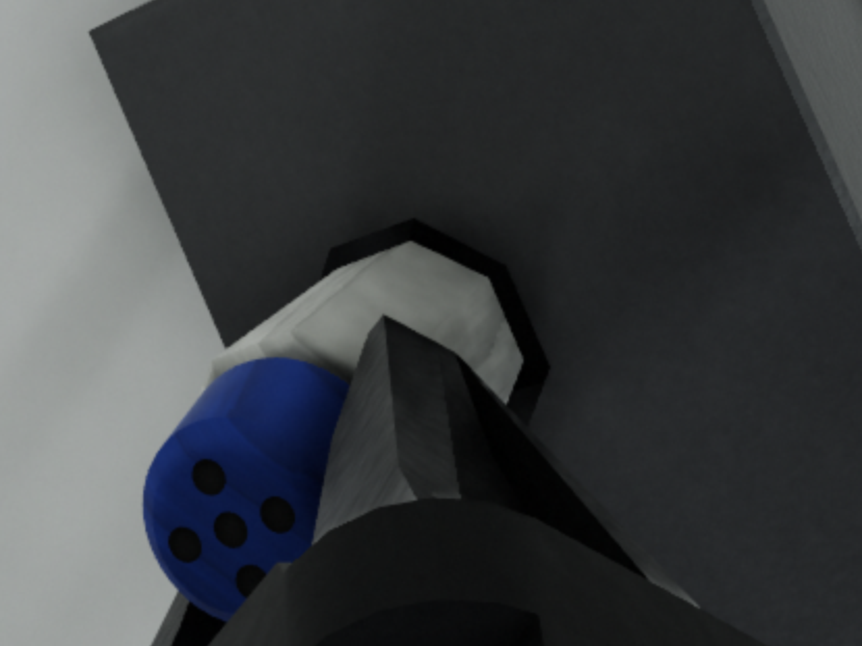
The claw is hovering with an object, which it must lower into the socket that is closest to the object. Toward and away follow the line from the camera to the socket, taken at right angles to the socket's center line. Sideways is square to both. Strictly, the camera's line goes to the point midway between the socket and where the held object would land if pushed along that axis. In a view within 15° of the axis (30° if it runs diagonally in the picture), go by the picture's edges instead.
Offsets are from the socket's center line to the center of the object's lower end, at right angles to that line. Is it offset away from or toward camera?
Toward

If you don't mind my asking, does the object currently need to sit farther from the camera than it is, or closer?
farther

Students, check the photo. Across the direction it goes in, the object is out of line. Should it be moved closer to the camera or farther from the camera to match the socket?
Farther

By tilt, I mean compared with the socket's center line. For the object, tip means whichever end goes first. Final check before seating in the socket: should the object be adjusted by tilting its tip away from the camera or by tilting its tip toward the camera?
It should be adjusted by tilting its tip 7.8° toward the camera.

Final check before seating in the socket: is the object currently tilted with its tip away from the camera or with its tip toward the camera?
It is tilted with its tip 7.8° away from the camera.
